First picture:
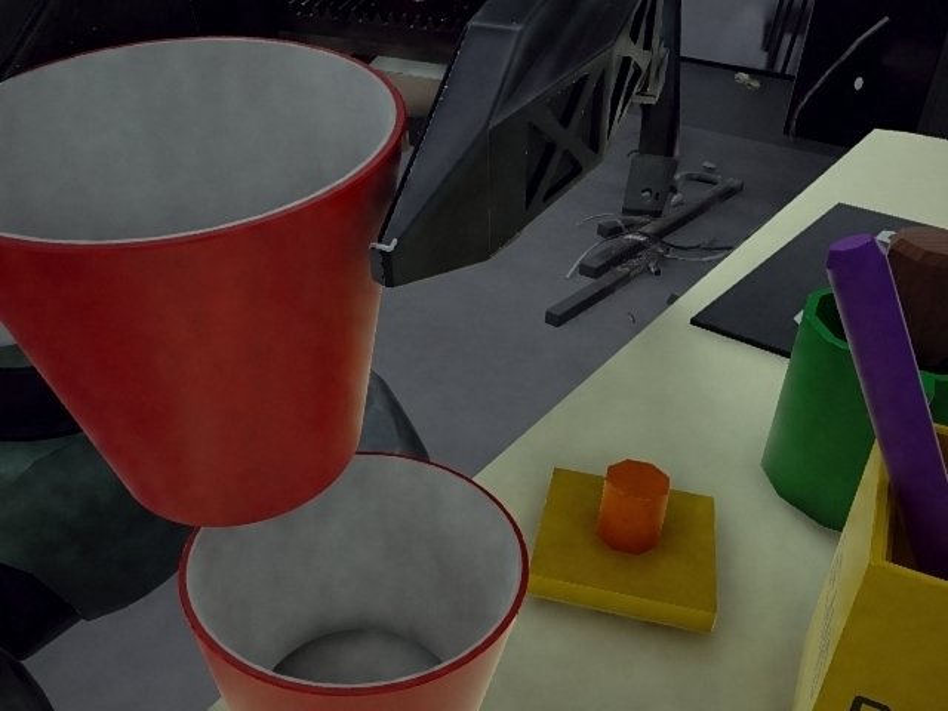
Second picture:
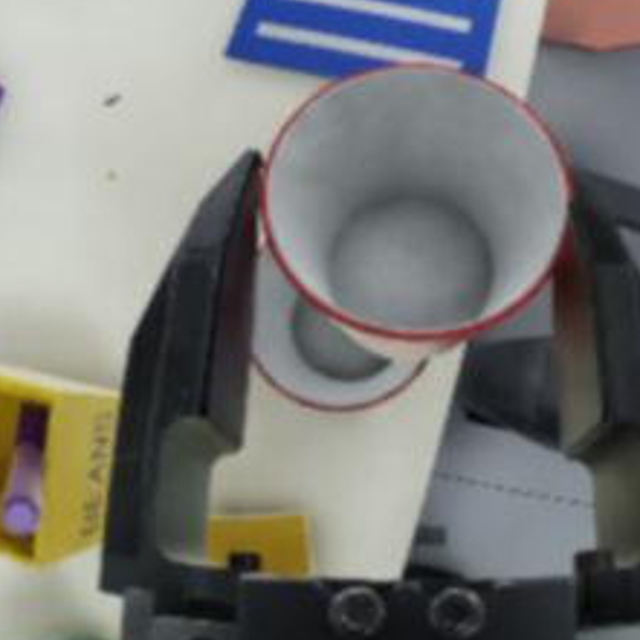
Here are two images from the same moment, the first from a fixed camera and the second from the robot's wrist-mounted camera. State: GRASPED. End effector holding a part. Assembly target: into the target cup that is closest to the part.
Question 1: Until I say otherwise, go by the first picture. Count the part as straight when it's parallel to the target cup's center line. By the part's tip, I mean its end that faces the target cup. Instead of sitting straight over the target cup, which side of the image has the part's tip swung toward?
Right
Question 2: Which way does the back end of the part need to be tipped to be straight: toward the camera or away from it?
The back end needs to be tipped away from the camera.
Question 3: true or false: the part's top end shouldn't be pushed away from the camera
false
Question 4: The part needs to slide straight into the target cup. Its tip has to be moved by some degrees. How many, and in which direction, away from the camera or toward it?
9.3 degrees, toward the camera.
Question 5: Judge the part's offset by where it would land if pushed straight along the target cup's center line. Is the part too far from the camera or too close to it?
Too far from the camera, by 7 mm.
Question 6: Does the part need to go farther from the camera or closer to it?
Closer to the camera, by 7 mm.
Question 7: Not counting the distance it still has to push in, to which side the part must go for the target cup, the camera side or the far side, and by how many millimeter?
To the camera side, 7 mm.
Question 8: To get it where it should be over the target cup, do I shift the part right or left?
right
